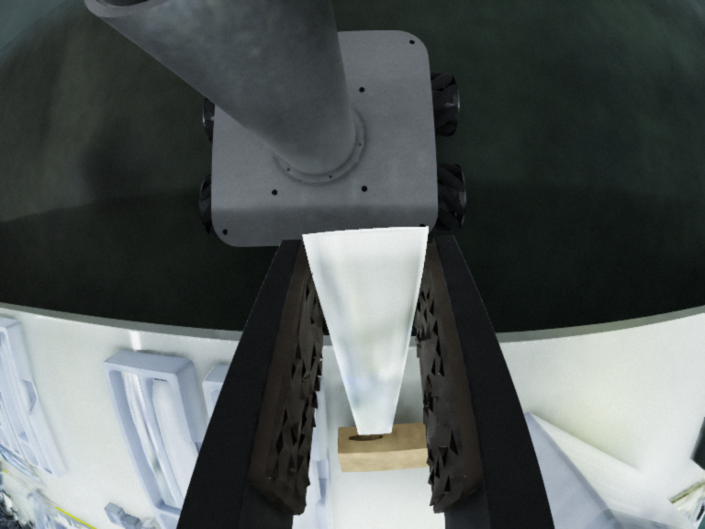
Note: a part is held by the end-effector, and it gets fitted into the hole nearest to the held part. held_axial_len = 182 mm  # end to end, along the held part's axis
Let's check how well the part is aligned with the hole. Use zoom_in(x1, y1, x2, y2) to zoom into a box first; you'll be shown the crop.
zoom_in(300, 320, 440, 460)
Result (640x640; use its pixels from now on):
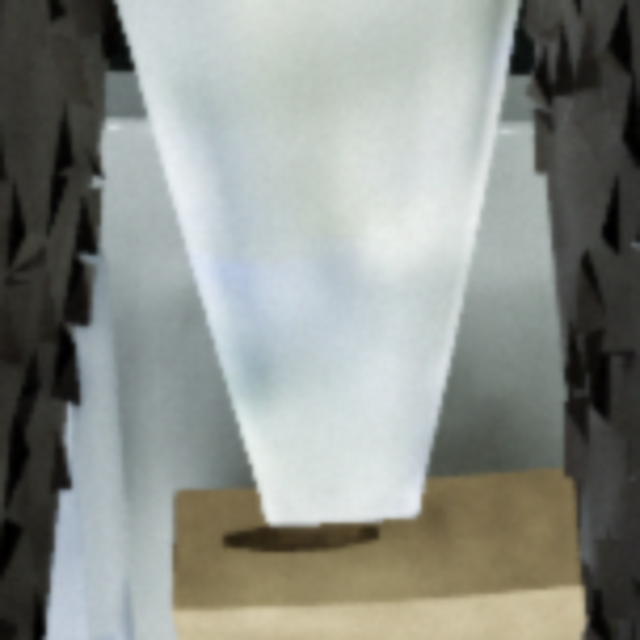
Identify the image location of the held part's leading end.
(342, 518)
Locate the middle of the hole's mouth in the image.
(301, 537)
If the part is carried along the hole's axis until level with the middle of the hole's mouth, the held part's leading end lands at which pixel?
(342, 537)
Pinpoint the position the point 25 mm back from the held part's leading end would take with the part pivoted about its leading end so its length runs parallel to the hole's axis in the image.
(341, 431)
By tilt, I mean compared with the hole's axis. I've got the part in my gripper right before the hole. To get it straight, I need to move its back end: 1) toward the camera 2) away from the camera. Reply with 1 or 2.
2
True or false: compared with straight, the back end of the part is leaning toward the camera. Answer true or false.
true
